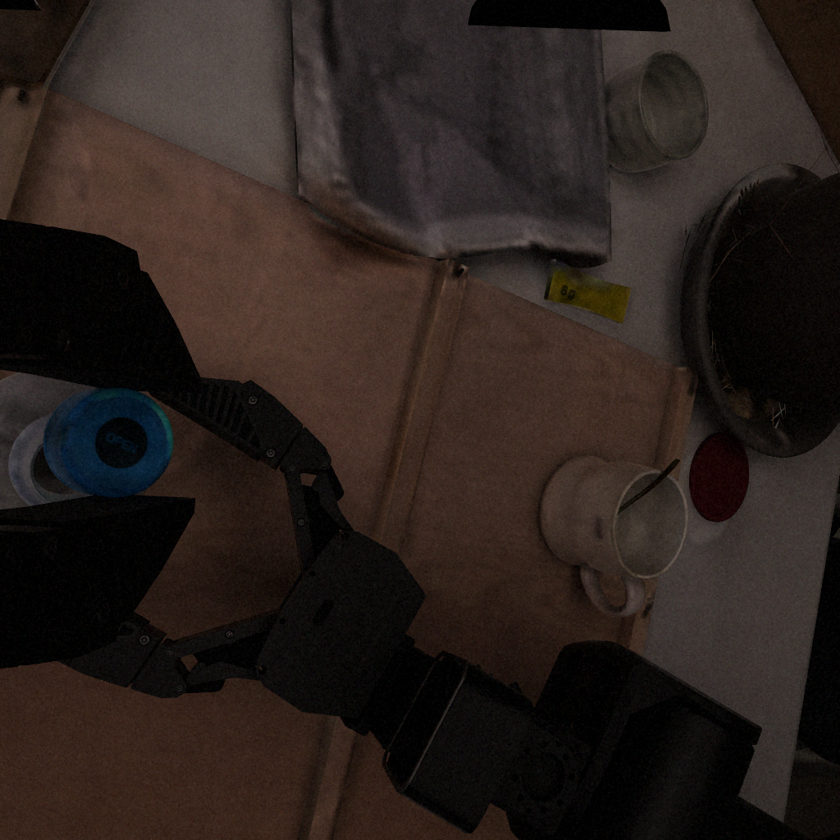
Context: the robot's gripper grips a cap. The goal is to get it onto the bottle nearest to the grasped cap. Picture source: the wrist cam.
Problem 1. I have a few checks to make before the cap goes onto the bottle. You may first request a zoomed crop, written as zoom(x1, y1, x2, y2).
zoom(0, 330, 240, 570)
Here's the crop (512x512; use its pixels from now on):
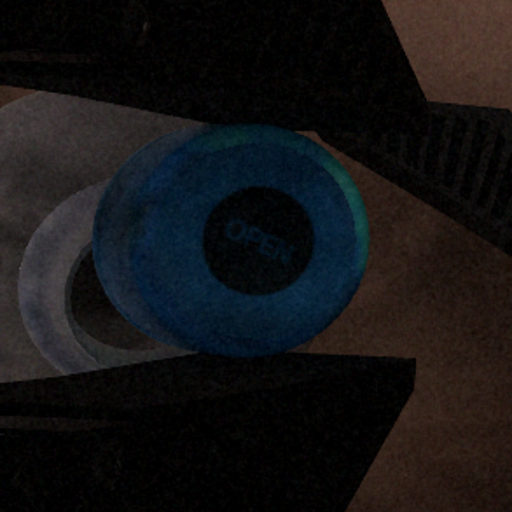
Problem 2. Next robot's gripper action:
Tilt the cap's back end 11° left and 2° down in the image, pivoting on its leading end. Shift the cap 6.3 mm left and 8.7 mm down in the image. Then guide it straight on.
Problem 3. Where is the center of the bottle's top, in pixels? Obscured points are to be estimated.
(157, 296)
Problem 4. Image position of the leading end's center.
(215, 237)
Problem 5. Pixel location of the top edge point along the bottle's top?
(155, 207)
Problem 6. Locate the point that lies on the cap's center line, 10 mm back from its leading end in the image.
(240, 239)
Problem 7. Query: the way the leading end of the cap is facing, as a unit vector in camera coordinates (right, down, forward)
[-0.67, 0.00, 0.74]
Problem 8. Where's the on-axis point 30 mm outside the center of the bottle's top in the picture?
(182, 320)
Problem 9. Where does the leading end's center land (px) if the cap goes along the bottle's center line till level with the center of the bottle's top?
(204, 232)
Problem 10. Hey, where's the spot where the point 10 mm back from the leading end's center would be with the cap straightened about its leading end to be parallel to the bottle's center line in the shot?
(225, 243)
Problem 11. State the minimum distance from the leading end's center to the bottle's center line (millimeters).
10.8
